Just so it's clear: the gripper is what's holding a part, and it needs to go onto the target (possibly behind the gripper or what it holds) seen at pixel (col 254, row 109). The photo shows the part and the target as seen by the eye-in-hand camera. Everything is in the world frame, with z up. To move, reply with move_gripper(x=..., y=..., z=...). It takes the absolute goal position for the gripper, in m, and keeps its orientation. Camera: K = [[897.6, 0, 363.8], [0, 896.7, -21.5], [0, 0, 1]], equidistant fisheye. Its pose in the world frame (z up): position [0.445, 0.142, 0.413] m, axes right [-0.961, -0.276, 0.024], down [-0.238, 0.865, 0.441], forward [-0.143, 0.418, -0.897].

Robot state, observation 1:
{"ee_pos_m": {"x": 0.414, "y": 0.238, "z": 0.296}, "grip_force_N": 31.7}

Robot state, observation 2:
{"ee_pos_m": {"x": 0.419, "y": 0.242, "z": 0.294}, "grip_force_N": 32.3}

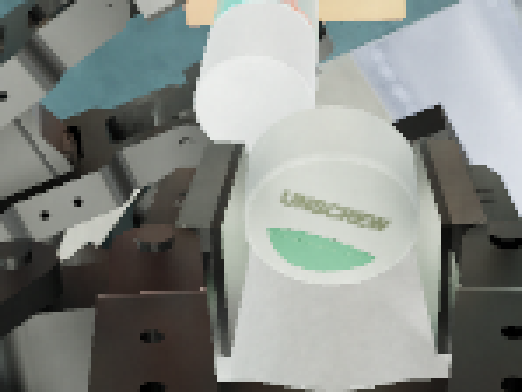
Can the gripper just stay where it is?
move_gripper(x=0.419, y=0.242, z=0.294)
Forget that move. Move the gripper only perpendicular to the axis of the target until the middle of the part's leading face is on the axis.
move_gripper(x=0.435, y=0.244, z=0.294)
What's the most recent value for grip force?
32.3 N
